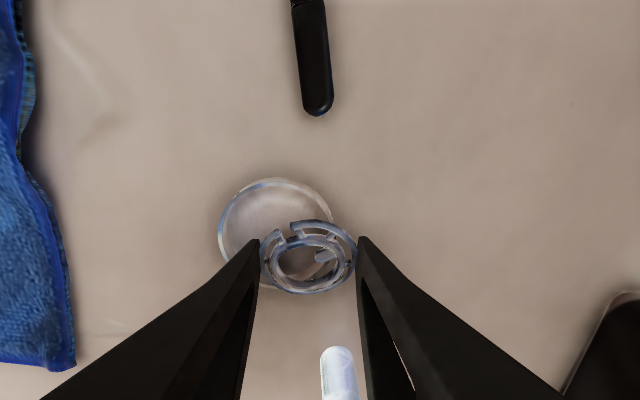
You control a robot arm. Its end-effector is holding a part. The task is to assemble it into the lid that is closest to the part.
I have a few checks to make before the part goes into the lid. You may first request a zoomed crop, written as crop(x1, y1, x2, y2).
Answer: crop(130, 120, 410, 400)
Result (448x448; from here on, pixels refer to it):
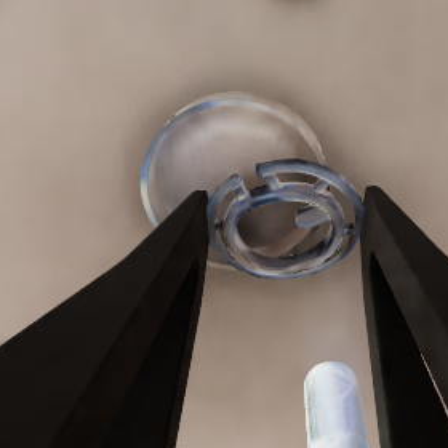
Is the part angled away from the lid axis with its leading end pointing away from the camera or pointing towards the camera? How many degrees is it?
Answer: towards, 16°
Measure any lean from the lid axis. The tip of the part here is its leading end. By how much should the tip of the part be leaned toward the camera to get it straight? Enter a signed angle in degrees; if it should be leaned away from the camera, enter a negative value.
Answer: -16°
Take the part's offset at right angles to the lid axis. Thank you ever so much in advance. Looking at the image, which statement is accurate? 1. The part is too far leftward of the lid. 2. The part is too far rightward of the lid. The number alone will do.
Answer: 2
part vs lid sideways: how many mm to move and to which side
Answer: 12 mm, left
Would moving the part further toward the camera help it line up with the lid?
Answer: Yes
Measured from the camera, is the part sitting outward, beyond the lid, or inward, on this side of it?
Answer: Outward
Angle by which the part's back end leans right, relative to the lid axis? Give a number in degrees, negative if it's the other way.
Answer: 2
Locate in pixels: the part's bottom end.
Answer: (282, 220)
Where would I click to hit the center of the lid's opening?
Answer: (235, 190)
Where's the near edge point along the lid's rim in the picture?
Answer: (245, 106)
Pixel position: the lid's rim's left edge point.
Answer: (145, 179)
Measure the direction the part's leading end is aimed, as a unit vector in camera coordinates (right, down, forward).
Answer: [-0.01, -0.58, 0.82]
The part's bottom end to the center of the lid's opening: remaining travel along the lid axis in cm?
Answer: 0.7 cm
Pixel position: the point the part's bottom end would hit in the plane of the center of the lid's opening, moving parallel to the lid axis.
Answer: (282, 206)
